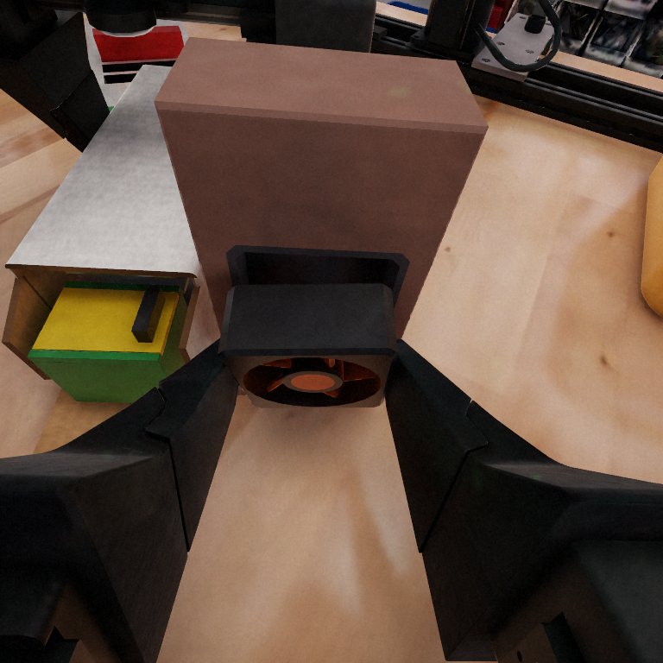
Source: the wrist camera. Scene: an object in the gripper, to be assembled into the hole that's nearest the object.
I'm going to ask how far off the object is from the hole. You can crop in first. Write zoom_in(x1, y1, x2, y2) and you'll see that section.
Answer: zoom_in(150, 170, 470, 490)
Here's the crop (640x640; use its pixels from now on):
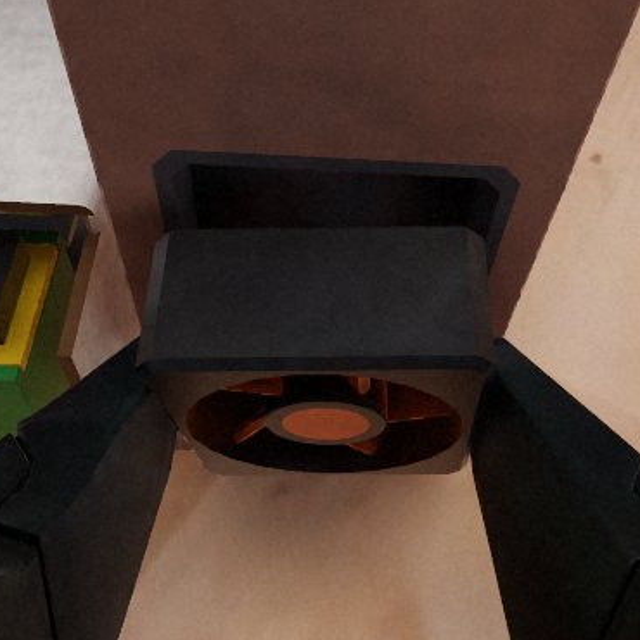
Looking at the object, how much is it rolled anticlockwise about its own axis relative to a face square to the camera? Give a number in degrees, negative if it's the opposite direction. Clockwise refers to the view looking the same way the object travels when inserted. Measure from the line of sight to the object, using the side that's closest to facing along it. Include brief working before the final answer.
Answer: Across its leading end, its midline runs from (189, 306) to (470, 303)
Square to the camera, that would run from (187, 300) to (468, 309)
So it's rolled about 5° anticlockwise
Final answer: 5
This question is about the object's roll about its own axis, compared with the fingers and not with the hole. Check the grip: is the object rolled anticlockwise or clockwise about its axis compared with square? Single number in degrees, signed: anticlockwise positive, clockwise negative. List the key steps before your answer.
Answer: Across its leading end, its midline runs from (189, 306) to (470, 303)
Square in the fingers, that would run from (187, 298) to (468, 311)
So it's rolled about 7° anticlockwise
Final answer: 7
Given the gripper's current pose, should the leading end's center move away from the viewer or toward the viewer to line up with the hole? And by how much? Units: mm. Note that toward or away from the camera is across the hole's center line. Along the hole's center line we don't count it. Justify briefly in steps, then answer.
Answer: Leading end at (329, 305), hole at (331, 276)
Gap along the axis ≈ 5.1 mm
Pushed straight in, it lands at (329, 278)
Its miss has a component of 2.4 px away from the viewer
Scale that way ≈ 4.08 px/mm
Offset = 2.4 / 4.08 = 0.6 mm
Final answer: 0.6 mm toward
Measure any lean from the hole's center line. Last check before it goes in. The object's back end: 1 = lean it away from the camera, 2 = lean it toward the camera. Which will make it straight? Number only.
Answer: 2
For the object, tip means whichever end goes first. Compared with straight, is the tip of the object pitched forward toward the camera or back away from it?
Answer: The tip is pitched forward toward the camera.
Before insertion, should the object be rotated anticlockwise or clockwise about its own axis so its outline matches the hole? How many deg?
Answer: 6 degrees clockwise
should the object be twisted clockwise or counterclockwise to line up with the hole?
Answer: clockwise
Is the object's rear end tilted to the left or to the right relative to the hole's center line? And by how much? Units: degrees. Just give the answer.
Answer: 1 degree left
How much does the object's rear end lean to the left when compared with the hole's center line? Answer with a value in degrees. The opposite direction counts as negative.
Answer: 1
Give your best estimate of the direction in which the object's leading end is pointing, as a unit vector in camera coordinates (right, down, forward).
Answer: [0.00, -0.88, 0.48]
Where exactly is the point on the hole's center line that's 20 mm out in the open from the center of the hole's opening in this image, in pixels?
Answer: (330, 389)
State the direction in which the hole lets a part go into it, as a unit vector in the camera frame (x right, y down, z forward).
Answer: [-0.01, -0.82, 0.58]
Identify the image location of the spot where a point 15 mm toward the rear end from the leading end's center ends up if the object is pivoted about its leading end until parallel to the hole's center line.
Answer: (328, 392)
